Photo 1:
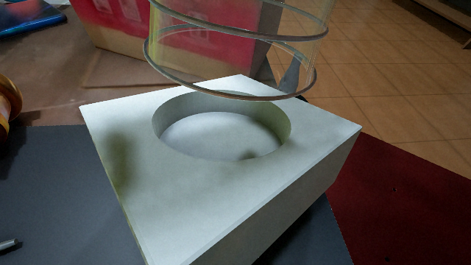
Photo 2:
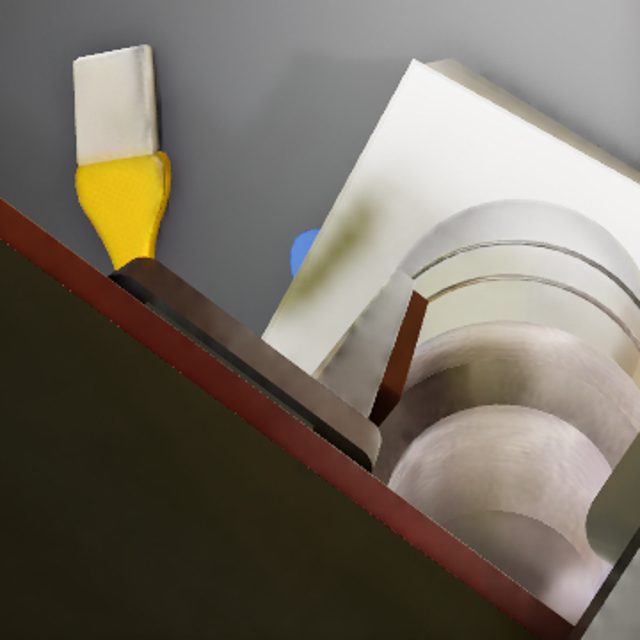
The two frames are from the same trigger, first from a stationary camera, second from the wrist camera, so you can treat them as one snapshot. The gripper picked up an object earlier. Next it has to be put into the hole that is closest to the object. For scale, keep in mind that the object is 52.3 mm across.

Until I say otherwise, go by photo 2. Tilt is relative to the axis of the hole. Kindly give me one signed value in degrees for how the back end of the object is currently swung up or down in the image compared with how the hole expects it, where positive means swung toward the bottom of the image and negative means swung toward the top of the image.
+8°

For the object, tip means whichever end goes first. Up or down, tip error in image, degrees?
Up 8°

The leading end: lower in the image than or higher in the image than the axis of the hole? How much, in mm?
lower, 4 mm

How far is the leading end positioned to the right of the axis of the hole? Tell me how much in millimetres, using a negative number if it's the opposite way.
-3

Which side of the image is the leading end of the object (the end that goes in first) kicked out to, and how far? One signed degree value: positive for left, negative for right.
-6°

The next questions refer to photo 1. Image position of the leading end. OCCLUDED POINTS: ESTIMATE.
(233, 56)

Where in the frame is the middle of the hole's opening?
(223, 115)

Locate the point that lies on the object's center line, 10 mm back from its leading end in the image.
(239, 21)

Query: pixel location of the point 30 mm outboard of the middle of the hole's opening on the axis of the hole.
(227, 31)

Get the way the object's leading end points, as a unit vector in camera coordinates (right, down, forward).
[-0.16, 0.73, 0.67]

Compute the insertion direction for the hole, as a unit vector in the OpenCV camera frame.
[-0.08, 0.83, 0.56]

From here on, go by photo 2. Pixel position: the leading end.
(514, 386)

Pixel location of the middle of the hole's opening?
(517, 338)

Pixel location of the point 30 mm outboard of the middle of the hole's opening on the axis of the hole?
(532, 374)

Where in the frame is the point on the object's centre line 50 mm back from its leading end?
(502, 529)

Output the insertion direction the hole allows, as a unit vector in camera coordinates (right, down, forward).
[-0.06, -0.09, 0.99]

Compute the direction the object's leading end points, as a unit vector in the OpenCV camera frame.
[0.05, -0.22, 0.97]

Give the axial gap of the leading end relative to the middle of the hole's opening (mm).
24 mm

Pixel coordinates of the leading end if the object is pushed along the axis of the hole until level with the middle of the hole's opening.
(504, 357)

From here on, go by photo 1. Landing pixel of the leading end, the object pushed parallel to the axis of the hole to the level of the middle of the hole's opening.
(229, 120)
